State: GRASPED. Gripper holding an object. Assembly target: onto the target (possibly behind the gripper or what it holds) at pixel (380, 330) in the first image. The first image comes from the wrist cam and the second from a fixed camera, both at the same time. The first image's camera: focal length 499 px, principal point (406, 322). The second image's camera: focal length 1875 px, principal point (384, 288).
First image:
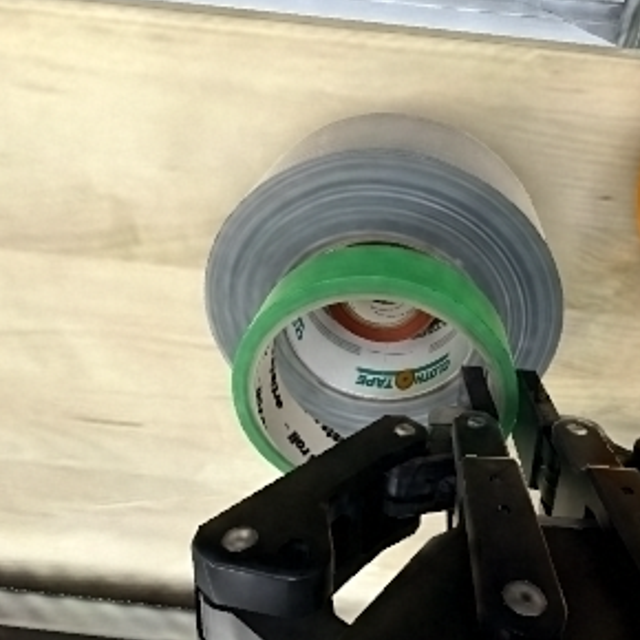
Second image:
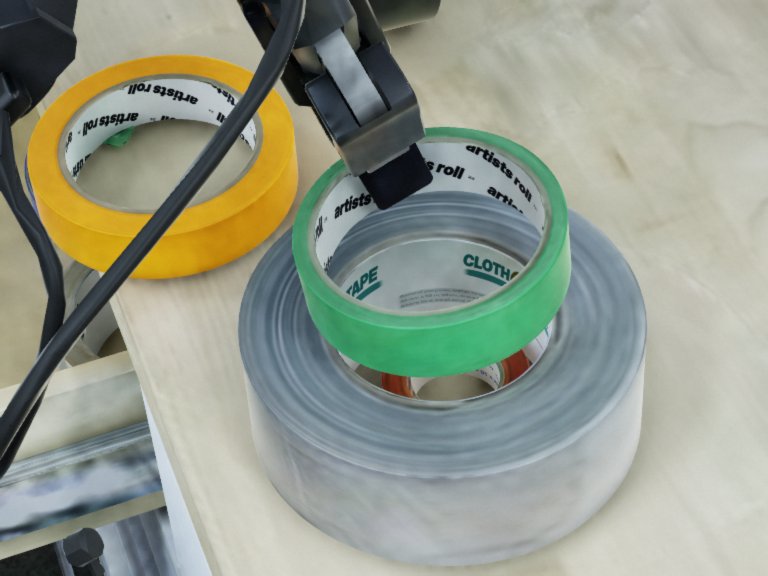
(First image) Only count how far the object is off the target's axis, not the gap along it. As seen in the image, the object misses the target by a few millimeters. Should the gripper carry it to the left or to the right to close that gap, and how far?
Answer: To the left, 1.9 mm
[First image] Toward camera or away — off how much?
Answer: 0.7 mm toward the camera.
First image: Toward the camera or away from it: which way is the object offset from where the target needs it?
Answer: Toward
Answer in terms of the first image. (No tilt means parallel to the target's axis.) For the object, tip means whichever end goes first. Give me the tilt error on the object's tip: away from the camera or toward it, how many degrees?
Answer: Away from the camera, 6°
